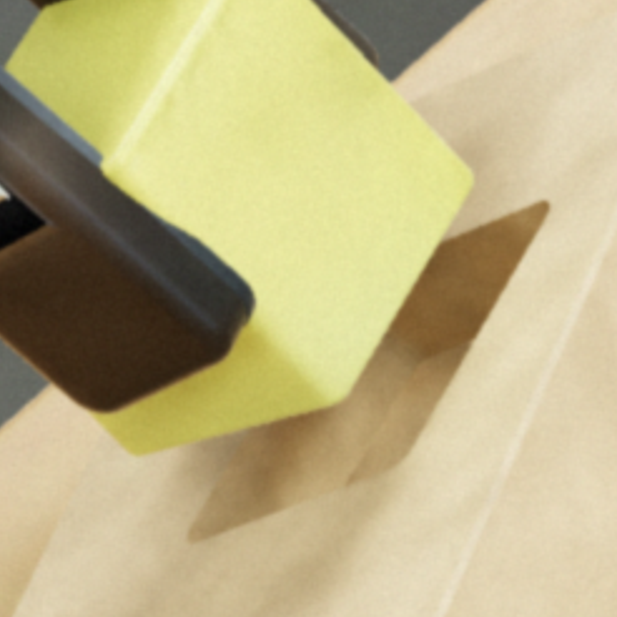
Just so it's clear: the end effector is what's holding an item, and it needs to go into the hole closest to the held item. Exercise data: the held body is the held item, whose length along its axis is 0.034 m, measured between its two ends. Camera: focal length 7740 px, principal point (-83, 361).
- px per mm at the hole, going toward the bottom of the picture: 10.7
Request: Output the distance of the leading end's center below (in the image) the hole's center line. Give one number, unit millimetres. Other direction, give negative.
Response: 0.2
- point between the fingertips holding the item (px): (245, 242)
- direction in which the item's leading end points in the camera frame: [0.64, 0.64, 0.43]
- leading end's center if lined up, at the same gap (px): (306, 317)
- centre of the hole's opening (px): (367, 373)
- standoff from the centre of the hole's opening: 8.3 mm
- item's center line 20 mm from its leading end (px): (171, 180)
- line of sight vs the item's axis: 63 degrees
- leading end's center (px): (305, 319)
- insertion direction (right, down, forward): [0.70, 0.62, 0.35]
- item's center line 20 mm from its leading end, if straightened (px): (157, 183)
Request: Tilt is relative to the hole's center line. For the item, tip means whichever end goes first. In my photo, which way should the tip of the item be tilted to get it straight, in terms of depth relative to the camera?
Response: Toward the camera
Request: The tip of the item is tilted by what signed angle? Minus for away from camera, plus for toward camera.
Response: -5°
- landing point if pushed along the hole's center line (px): (365, 374)
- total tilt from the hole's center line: 6 degrees
